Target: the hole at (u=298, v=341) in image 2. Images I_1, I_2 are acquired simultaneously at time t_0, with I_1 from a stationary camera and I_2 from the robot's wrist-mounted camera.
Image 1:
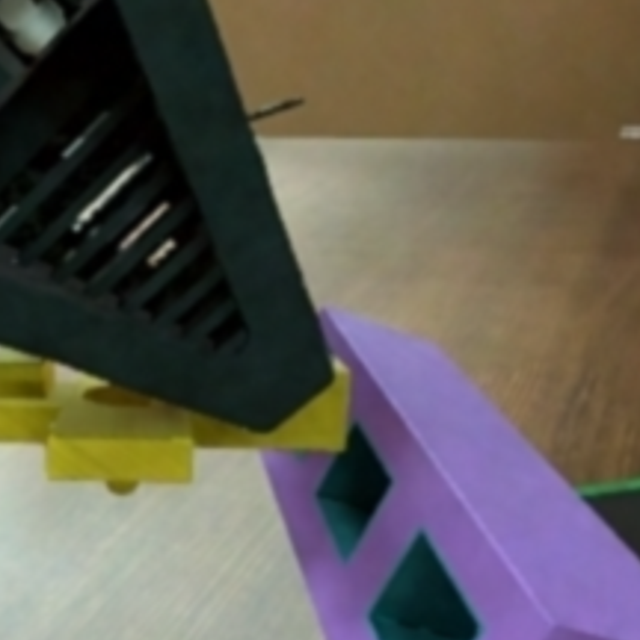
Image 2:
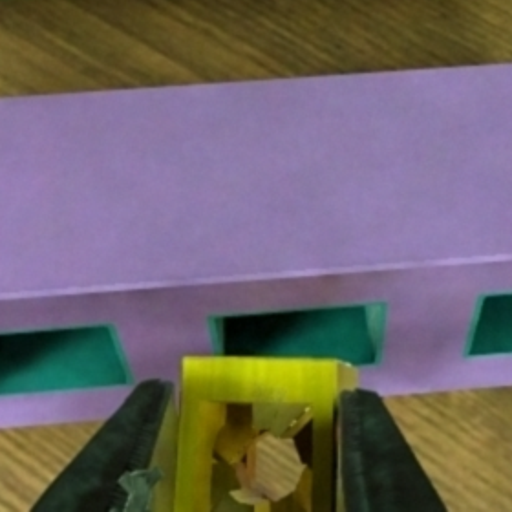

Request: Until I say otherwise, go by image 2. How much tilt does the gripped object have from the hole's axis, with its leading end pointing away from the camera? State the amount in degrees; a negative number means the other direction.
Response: -21
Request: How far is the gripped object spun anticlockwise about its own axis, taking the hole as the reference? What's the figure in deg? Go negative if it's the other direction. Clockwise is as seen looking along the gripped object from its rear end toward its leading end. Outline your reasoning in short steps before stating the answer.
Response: Across its leading end, its midline runs from (201, 360) to (348, 362)
Matched to the hole, that would run from (198, 359) to (349, 363)
So it's rolled about 12° anticlockwise
=> 12
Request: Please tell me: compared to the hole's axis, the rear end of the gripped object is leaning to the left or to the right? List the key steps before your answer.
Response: Leading end at (273, 361)
10 mm back along its center line: (270, 463)
If it were straight, that would be at (279, 457)
The difference has a component of 10.5 px to the left
At about 9.96 px/mm, that's 10.5 / 9.96 = 1.1 mm
Its rear end leans asin(1.1 / 10) = 6° that way, so its leading end points to the right
=> left
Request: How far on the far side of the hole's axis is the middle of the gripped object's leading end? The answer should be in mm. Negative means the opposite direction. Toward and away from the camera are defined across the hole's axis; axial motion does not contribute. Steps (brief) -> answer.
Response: Image 2: leading end at (273, 361), hole at (298, 341)
Image 1: leading end at (338, 399), hole at (350, 488)
Let g be the gap along the axis, d the offset away from image 2's camera, and s the offset to the right in image 2
s ≈ -3.0 mm
In image 2 it looks 1.8 mm out along the axis: 0.91 g + 0.42 d + 0.01 s = 1.8
In image 1 it looks -13.5 mm across the axis (down is positive): 0.89 d + 0.46 s = -13.5
Solving: g = 8.3 mm, d = -13.6 mm
=> -13.6
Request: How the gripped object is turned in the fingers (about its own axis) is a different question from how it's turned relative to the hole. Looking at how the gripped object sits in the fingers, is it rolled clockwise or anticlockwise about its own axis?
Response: anticlockwise
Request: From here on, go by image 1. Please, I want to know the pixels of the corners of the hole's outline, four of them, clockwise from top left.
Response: (355, 420), (392, 482), (345, 562), (315, 494)
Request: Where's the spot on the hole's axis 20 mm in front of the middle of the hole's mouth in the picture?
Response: (243, 456)
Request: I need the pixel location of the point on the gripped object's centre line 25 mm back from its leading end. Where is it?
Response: (185, 395)
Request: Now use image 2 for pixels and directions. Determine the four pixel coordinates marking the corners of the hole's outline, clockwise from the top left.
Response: (213, 317), (380, 304), (375, 363), (224, 375)
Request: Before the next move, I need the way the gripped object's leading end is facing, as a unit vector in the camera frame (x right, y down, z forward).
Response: [0.03, -0.94, 0.34]
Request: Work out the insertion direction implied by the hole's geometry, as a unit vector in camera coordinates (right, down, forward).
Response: [-0.08, -0.76, 0.65]
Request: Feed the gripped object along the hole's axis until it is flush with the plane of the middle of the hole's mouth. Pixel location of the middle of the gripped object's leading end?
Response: (269, 290)
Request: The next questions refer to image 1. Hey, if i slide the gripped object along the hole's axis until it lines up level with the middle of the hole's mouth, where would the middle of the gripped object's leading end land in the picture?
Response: (382, 413)
